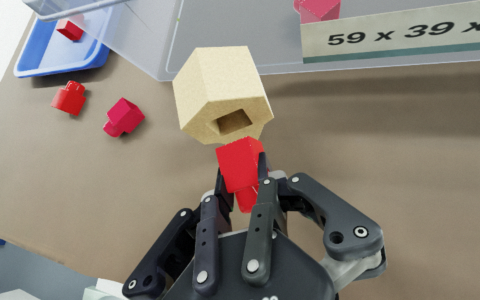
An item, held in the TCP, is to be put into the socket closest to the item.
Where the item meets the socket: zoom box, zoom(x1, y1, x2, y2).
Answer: zoom(120, 60, 290, 230)
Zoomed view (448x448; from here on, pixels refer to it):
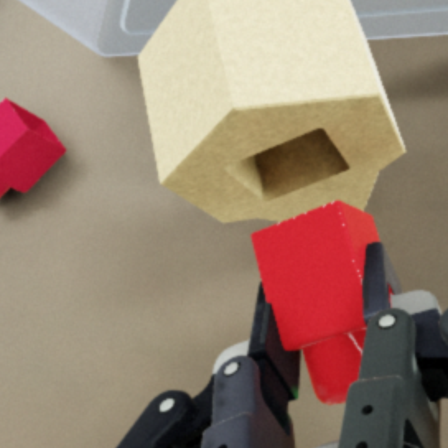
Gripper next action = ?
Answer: Swing the item's rear end 7° closer to the camera, pivoting on its leading end. Turn it 8° clockwise, as seen from its rear end. Shift the item 2.6 mm left and 2.5 mm farther from the camera. Then push it straight in.
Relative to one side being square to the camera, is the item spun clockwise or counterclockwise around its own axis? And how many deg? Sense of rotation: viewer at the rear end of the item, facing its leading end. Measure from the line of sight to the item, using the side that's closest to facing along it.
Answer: 21° counterclockwise
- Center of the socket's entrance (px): x=290, y=168
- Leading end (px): x=313, y=224
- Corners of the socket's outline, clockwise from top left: x=222, y=167, x=321, y=126, x=351, y=168, x=265, y=202
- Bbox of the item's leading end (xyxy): [248, 198, 373, 244]
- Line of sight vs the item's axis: 75°
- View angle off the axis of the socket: 63°
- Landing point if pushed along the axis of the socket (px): x=296, y=163
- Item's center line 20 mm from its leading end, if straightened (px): x=329, y=280
